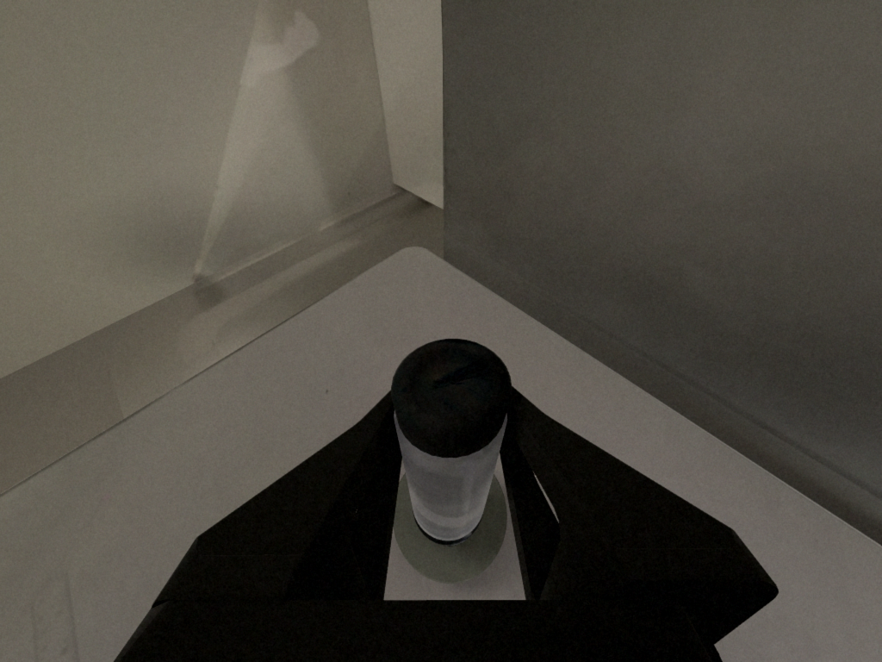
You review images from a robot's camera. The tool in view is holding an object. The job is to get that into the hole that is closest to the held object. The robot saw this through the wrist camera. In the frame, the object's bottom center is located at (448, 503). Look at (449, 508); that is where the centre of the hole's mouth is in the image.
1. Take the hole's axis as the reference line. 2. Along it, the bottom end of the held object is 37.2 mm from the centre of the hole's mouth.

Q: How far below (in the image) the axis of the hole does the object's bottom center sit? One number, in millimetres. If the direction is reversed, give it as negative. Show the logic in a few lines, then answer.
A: Bottom at (448, 503), hole at (449, 508)
Gap along the axis ≈ 37.2 mm
Pushed straight in, it lands at (448, 508)
Its miss has a component of 0.6 px down in the image
Scale that way ≈ 1.62 px/mm
Offset = 0.6 / 1.62 = 0.4 mm
So: 0.4
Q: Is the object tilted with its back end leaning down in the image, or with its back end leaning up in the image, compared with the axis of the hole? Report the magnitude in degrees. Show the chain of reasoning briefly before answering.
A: Bottom at (448, 503)
50 mm back along its center line: (444, 475)
If it were straight, that would be at (446, 491)
The difference has a component of 16.1 px up in the image
At about 2.3 px/mm, that's 16.1 / 2.3 = 7.0 mm
Its back end leans asin(7.0 / 50) = 8° that way, so its bottom points down in the image
So: up, 8°
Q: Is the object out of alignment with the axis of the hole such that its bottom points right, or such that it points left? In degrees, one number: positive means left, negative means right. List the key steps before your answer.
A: Bottom at (448, 503)
50 mm back along its center line: (444, 475)
If it were straight, that would be at (446, 491)
The difference has a component of 1.5 px left
At about 2.06 px/mm, that's 1.5 / 2.06 = 0.7 mm
Its back end leans asin(0.7 / 50) = 1° that way, so its bottom points right
So: -1
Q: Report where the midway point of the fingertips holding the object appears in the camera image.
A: (449, 394)
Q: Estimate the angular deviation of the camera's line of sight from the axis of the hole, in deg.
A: 5°
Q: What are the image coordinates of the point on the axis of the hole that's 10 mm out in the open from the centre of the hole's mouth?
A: (448, 506)
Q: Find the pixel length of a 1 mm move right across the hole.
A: 1.4
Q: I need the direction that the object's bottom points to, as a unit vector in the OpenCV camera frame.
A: [0.05, 0.70, 0.72]
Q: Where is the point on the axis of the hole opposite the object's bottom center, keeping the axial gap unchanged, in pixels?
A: (448, 502)
